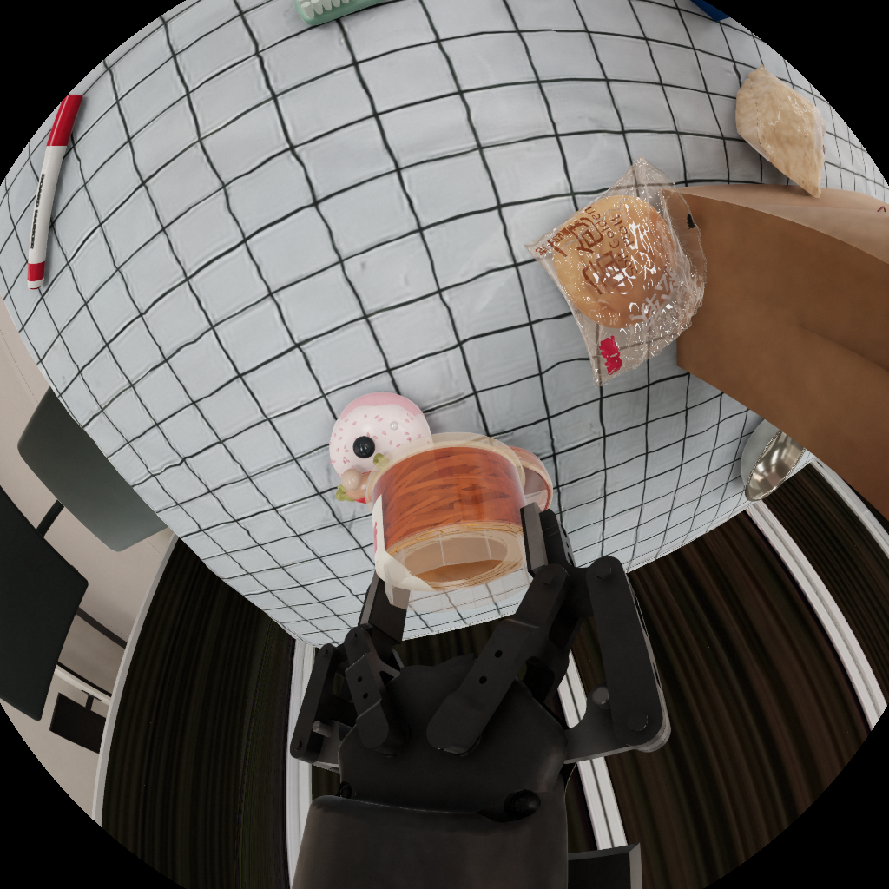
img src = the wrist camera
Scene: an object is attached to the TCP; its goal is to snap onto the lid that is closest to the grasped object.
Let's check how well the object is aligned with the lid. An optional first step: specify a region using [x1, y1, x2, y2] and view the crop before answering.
[210, 240, 640, 670]
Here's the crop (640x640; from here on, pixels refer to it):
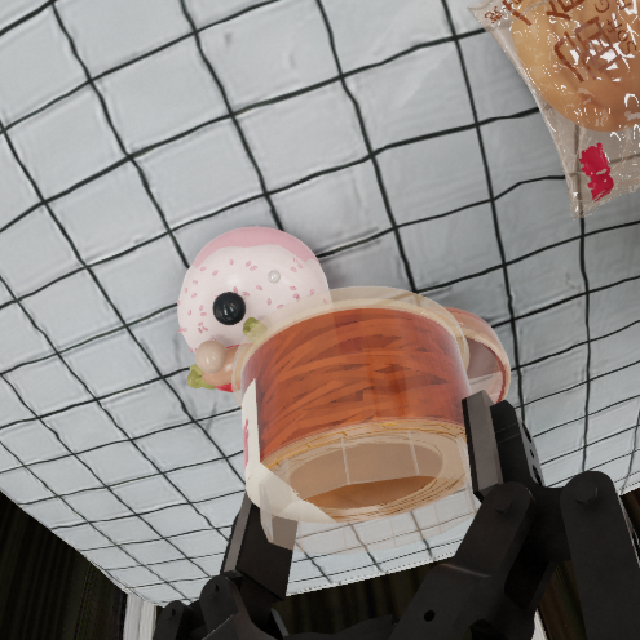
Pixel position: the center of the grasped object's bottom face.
(350, 366)
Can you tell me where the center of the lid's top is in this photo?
(428, 398)
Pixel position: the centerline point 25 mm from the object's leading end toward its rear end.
(360, 426)
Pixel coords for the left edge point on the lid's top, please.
(343, 420)
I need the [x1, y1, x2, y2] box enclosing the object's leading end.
[233, 283, 463, 424]
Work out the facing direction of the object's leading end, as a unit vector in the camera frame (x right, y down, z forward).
[-0.13, -0.73, 0.67]
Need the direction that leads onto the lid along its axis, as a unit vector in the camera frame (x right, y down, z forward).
[-0.12, -0.58, 0.81]
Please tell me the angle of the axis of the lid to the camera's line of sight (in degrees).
48.4 degrees
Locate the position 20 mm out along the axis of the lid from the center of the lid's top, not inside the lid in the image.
(440, 434)
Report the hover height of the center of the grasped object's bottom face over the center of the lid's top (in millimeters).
10.7 mm
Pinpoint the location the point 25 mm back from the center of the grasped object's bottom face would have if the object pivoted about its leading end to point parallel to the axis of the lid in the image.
(359, 417)
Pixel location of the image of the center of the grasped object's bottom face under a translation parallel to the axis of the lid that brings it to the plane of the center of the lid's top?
(346, 347)
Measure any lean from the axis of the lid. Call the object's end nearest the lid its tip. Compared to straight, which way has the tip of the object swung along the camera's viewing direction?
Toward the camera
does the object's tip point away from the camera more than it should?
no
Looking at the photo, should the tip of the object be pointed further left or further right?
It should be pointed further left.
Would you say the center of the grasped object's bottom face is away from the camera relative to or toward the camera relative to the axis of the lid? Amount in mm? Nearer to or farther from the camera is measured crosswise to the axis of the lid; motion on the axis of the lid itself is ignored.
toward, 39.8 mm
